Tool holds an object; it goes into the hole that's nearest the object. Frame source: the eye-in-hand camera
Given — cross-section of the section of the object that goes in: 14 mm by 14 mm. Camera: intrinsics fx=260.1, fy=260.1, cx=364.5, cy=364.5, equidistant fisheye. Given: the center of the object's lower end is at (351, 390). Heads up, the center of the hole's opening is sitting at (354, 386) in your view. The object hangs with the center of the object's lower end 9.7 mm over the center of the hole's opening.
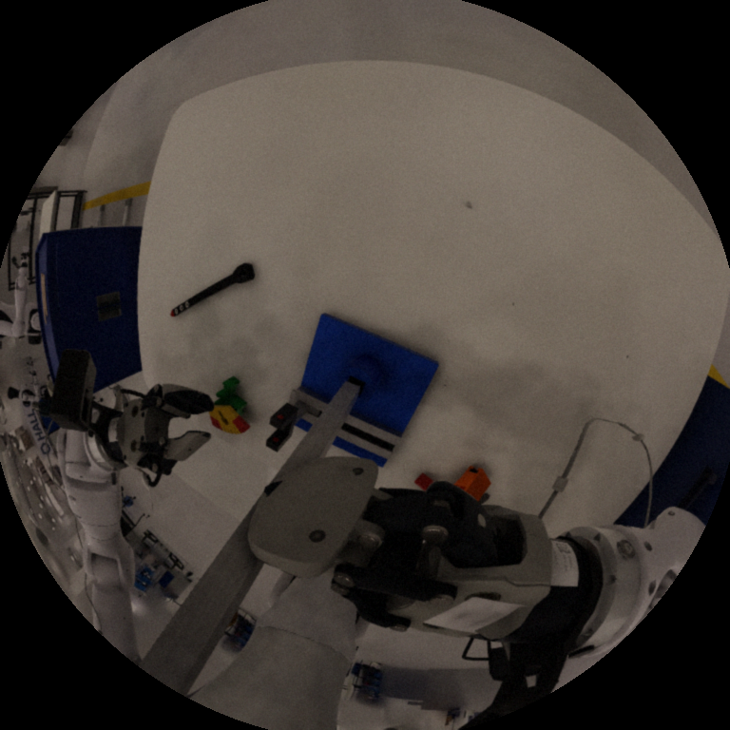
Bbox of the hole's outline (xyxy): [344, 375, 365, 396]
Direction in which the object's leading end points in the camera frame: [0.21, -0.32, 0.92]
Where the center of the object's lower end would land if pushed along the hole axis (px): (354, 386)
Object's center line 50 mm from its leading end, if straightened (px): (330, 419)

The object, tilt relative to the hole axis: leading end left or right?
Left

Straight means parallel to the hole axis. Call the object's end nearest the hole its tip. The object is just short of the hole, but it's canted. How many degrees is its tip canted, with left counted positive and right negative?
+2°

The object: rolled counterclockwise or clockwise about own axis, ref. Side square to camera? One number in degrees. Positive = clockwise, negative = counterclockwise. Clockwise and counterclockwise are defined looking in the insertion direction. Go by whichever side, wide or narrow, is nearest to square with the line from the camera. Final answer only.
-15

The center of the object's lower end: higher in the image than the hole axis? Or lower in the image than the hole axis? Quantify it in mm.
0 mm
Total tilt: 2°
